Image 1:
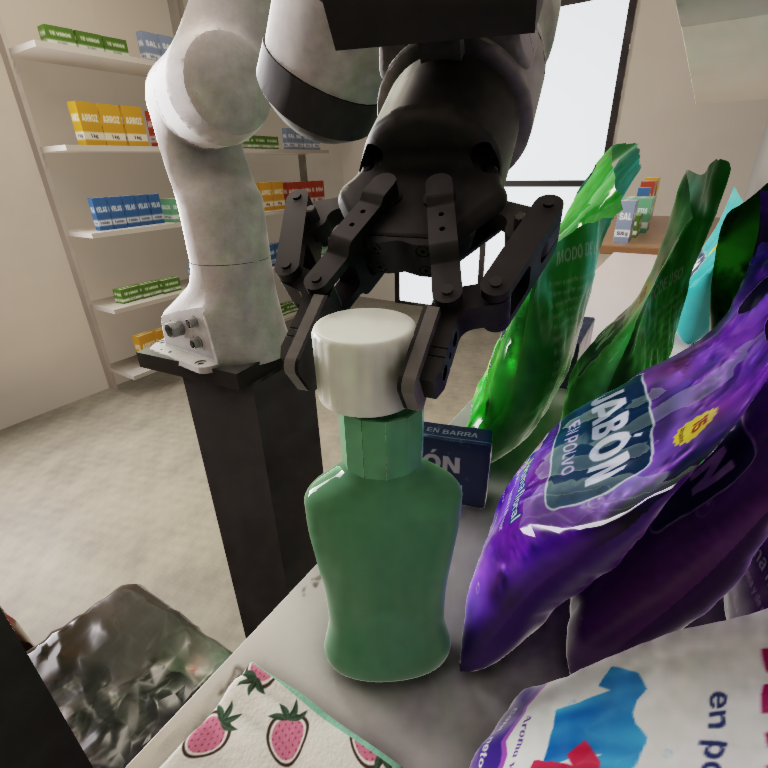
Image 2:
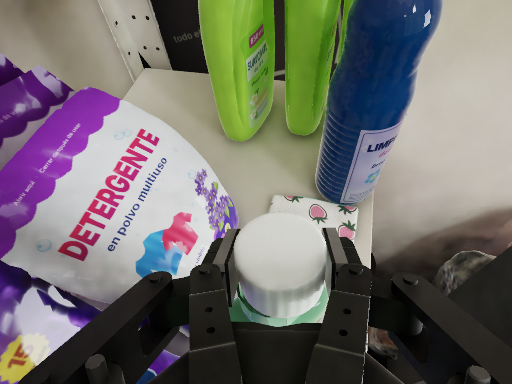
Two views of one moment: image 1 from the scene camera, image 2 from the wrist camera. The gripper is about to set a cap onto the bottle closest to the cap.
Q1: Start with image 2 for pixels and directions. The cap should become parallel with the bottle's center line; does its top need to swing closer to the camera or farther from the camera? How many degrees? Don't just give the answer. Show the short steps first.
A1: If it were straight, the cap would be seen about 20° from end-on
It's seen about 24° from end-on
Its top leans 24 - 20 = 4° farther from the camera, so its lower end points closer to the camera
Answer: 4° closer
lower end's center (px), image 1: [368, 392]
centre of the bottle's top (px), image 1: [381, 400]
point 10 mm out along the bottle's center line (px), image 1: [380, 379]
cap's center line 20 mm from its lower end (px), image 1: [365, 350]
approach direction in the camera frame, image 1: [0.02, 0.90, 0.43]
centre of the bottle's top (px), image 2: [270, 280]
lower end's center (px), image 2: [281, 278]
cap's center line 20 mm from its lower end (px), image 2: [280, 260]
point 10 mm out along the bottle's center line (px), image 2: [269, 273]
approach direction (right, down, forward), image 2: [0.07, 0.58, 0.81]
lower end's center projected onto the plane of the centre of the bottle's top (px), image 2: [281, 280]
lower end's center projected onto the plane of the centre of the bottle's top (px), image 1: [368, 398]
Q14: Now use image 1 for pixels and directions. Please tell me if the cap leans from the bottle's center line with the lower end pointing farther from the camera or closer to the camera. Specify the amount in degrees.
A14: 4° farther
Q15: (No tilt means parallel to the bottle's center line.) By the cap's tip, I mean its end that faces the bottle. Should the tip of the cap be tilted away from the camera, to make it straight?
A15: No
